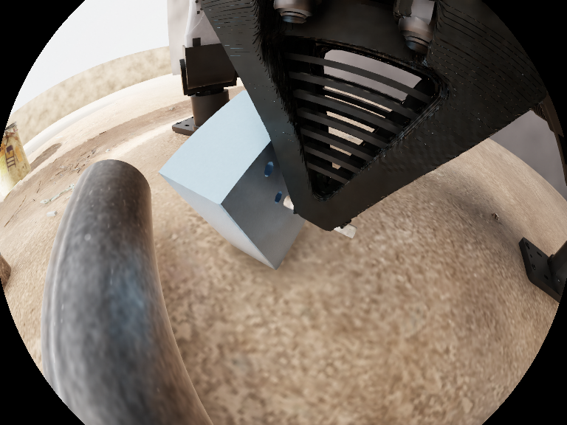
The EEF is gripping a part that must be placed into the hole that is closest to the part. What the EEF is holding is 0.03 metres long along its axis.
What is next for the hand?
Tilt the part's rear end 3° up in the image and 4° closer to the camera, pivoting on its leading end. Then slide it straight in.
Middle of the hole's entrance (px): [278, 197]
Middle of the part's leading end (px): [285, 200]
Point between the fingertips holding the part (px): [316, 218]
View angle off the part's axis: 71°
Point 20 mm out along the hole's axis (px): [324, 216]
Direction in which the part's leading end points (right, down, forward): [-0.86, -0.42, 0.30]
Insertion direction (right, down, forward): [-0.85, -0.37, 0.37]
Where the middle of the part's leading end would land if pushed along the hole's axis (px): [278, 197]
